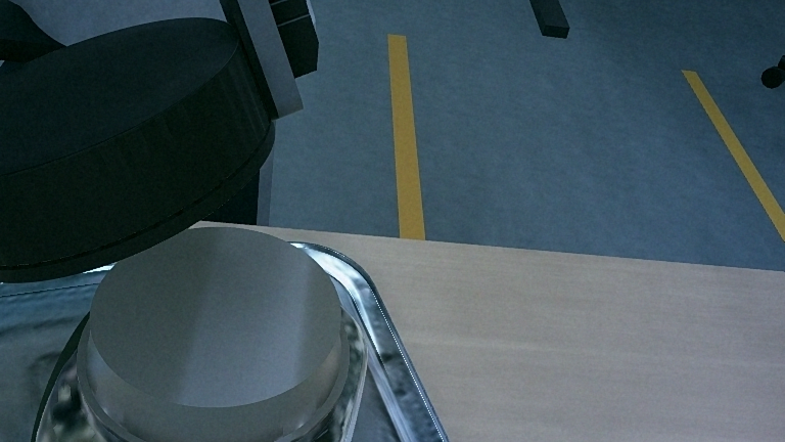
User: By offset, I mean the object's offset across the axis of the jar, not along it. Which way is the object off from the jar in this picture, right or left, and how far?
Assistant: Left, 19.4 mm
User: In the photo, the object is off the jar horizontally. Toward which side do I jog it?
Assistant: The right side
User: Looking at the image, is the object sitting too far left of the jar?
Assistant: Yes
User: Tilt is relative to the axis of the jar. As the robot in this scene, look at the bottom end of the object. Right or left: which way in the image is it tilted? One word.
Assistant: right
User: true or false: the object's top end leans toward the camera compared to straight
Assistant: false
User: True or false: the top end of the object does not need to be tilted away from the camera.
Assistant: True
